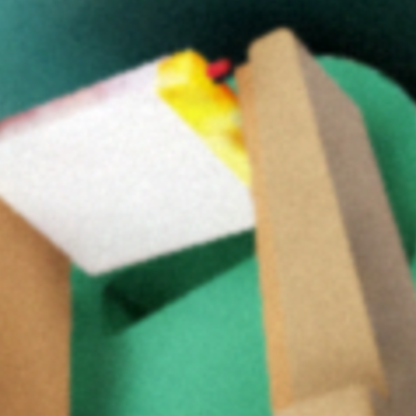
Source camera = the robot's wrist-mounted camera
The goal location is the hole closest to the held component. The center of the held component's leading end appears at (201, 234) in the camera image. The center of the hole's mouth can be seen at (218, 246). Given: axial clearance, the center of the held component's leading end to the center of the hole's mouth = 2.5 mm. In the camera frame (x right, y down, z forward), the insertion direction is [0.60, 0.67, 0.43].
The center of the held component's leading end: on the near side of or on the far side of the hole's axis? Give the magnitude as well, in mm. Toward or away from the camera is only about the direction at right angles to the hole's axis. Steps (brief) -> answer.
Leading end at (201, 234), hole at (218, 246)
Gap along the axis ≈ 2.5 mm
Pushed straight in, it lands at (216, 247)
Its miss has a component of 0.4 px to the far side
Scale that way ≈ 6.31 px/mm
Offset = 0.4 / 6.31 = 0.1 mm
So: 0.1 mm to the far side

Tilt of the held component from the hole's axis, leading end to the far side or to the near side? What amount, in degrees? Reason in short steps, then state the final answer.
If it were straight, the held component would be seen about 52° from end-on
It's seen about 51° from end-on
Its rear end leans 52 - 51 = 1° to the near side, so its leading end points to the far side
So: 1° to the far side

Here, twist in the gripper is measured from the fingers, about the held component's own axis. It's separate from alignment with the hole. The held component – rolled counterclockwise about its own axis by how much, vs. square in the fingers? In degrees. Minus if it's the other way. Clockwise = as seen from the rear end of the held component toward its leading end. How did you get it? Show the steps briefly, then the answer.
Across its leading end, its midline runs from (93, 266) to (320, 197)
Square in the fingers, that would run from (91, 280) to (320, 184)
So it's rolled about 7° clockwise
So: -7

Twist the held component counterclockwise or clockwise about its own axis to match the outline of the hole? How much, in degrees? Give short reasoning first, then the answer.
Across its leading end, its midline runs from (93, 266) to (320, 197)
Matched to the hole, that would run from (90, 292) to (318, 172)
So it's rolled about 14° clockwise
So: 14° counterclockwise

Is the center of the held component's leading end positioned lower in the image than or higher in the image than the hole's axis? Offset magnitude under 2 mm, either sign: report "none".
none
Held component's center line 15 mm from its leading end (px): (115, 141)
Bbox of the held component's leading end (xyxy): [89, 180, 322, 283]
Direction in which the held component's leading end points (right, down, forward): [0.55, 0.71, 0.44]
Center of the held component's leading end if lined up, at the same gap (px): (203, 232)
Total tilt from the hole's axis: 4°
